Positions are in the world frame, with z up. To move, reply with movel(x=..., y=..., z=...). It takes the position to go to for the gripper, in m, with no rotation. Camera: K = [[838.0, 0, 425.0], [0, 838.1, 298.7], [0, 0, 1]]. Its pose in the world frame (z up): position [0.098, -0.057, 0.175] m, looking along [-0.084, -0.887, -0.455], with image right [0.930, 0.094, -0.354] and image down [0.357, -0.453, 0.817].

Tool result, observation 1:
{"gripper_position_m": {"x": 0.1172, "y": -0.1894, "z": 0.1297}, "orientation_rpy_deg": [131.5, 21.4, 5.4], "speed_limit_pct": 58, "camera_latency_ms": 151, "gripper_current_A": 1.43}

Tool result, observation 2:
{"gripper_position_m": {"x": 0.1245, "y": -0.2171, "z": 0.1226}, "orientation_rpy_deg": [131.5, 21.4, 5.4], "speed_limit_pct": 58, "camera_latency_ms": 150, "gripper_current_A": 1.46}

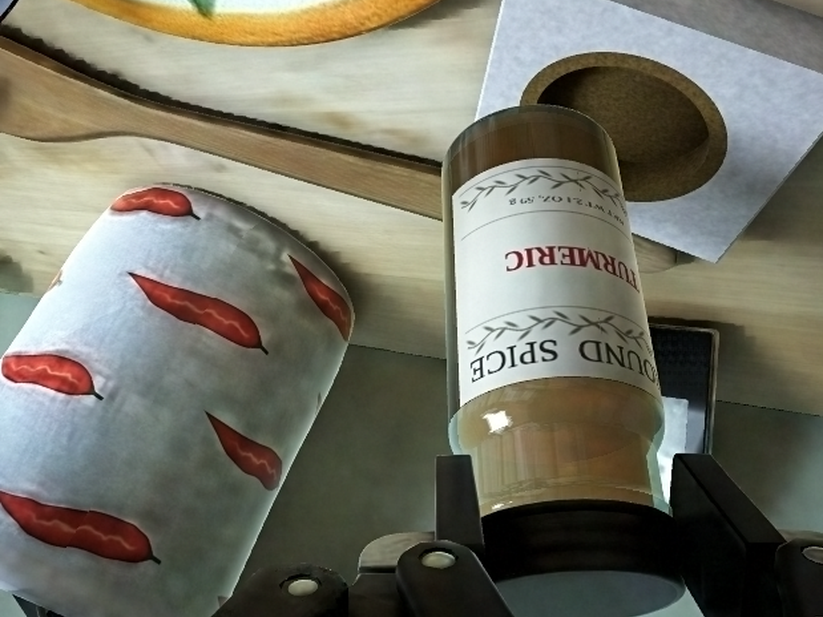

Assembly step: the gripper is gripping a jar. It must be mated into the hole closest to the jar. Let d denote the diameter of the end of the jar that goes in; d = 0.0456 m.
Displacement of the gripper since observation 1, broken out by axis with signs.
{"x": 0.0073, "y": -0.0277, "z": -0.0071}

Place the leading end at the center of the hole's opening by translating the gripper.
movel(x=0.1444, y=-0.2138, z=0.1054)

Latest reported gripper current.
1.46 A
